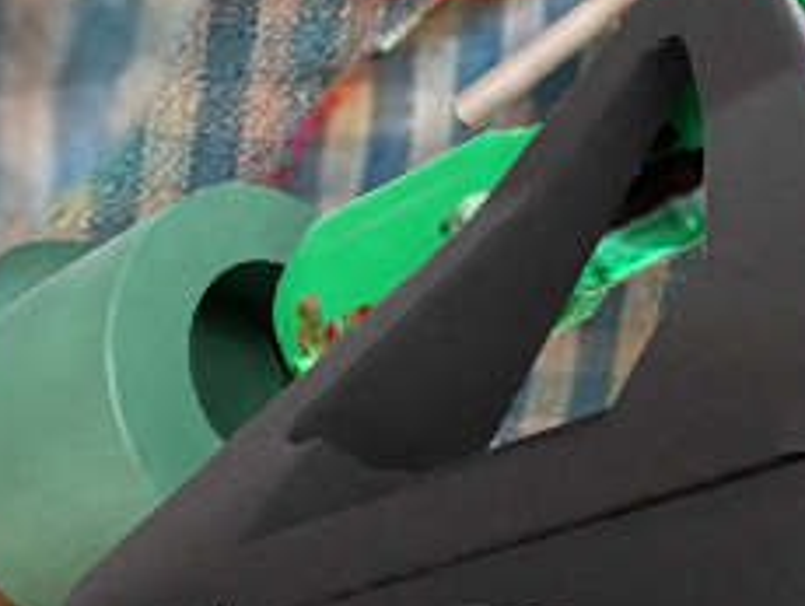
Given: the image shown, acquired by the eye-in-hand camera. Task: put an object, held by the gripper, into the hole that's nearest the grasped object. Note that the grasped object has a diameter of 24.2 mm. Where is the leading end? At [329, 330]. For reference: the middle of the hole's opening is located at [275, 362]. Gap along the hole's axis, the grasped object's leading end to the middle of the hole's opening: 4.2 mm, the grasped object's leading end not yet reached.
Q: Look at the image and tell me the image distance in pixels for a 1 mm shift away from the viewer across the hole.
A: 6.5

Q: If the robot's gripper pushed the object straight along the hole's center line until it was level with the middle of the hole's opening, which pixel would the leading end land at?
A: [306, 342]

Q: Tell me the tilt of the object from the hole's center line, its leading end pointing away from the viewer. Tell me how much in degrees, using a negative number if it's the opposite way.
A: 1.0

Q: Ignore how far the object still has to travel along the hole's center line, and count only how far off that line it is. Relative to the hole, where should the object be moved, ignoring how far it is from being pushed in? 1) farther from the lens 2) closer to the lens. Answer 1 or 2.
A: 2

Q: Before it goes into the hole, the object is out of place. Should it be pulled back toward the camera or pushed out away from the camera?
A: Pulled back
